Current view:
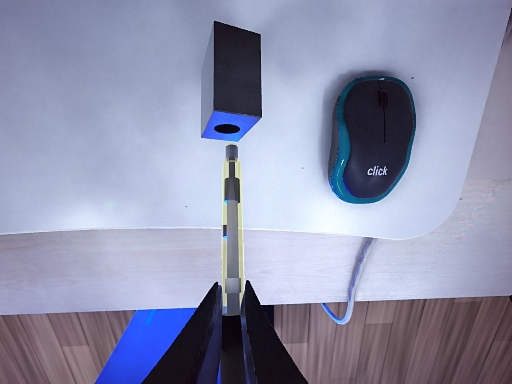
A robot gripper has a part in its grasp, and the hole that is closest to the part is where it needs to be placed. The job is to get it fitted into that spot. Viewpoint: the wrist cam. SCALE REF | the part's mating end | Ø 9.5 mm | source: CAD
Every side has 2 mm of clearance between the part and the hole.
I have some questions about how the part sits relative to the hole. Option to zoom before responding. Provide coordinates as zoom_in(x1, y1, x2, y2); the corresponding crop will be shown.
zoom_in(160, 90, 270, 200)
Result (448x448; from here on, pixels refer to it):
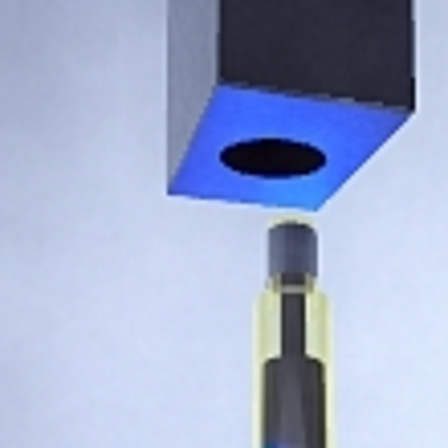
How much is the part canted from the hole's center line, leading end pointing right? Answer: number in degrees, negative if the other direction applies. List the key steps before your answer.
Leading end at [291, 225]
20 mm back along its center line: [293, 369]
If it were straight, that would be at [292, 381]
The difference has a component of 0.6 px right
At about 8.18 px/mm, that's 0.6 / 8.18 = 0.1 mm
Its tail end leans asin(0.1 / 20) = 0° that way
Answer: 0
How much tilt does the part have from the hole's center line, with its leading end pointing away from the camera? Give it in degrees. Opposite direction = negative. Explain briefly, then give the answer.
If it were straight, the part would be seen about 73° from end-on
It's seen about 58° from end-on
Its tail end leans 73 - 58 = 15° toward the camera, so its leading end points away from the camera
Answer: 15
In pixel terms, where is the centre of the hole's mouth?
[273, 159]
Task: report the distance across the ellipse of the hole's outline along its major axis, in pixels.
108 px
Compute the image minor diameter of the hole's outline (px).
39 px
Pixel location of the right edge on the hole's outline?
[327, 161]
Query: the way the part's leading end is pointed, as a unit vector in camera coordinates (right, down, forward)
[-0.05, -0.93, 0.36]
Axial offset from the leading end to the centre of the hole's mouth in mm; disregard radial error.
8.4 mm
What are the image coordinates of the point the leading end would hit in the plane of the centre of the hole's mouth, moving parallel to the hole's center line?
[291, 162]
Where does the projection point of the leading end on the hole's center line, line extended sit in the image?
[273, 223]
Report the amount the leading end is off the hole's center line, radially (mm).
2.5 mm
